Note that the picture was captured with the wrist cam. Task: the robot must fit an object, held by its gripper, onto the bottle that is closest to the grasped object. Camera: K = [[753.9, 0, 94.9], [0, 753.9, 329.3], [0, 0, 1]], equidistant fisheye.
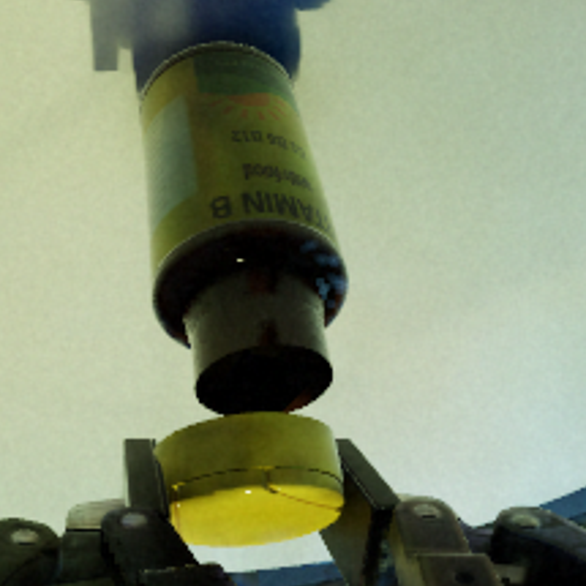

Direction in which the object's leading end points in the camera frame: [-0.01, -0.86, 0.51]
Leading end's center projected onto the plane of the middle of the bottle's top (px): [236, 384]
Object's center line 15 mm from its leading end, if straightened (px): [250, 514]
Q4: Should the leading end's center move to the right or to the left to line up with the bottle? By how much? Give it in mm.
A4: Right, 6.2 mm
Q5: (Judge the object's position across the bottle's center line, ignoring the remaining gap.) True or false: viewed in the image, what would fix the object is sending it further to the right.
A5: True
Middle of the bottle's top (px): [264, 384]
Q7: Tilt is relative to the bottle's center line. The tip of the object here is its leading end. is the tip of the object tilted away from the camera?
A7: no
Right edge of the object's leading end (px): [334, 439]
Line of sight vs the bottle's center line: 59°
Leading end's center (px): [244, 450]
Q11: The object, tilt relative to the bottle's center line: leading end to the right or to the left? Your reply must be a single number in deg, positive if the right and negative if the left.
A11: 1
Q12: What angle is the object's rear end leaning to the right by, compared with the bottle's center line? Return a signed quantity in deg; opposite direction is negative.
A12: -1
